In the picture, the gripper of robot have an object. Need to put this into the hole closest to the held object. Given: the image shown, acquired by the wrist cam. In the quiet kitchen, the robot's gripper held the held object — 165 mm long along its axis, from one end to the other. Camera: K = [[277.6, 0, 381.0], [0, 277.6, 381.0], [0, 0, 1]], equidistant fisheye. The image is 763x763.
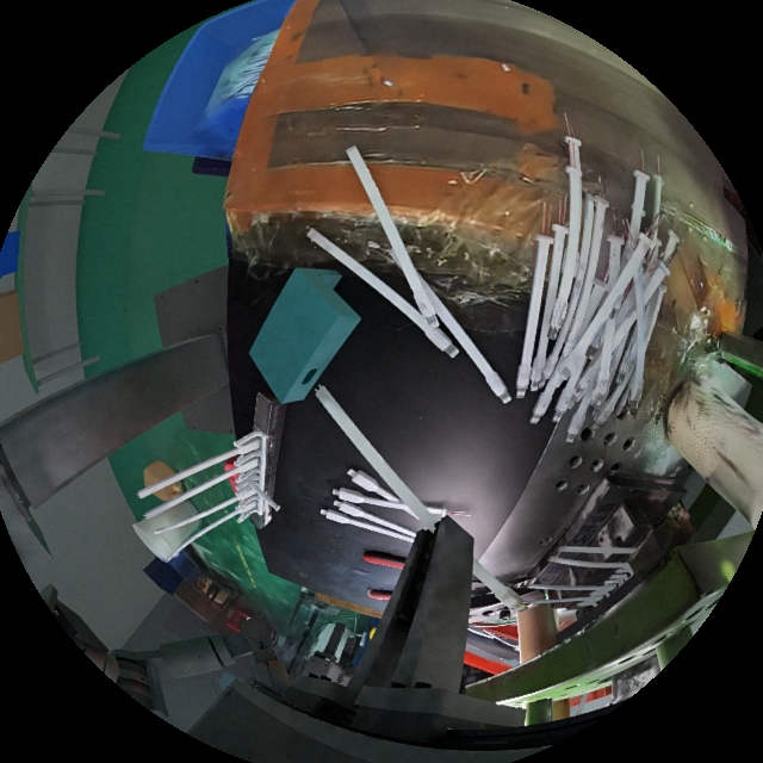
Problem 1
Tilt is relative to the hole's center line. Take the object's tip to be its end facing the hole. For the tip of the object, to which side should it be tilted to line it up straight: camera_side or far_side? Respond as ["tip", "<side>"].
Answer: ["tip", "far_side"]

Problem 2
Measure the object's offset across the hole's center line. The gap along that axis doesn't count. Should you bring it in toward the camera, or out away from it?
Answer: In toward the camera

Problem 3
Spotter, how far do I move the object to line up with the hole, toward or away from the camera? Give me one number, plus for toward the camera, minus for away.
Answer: +2.2 mm
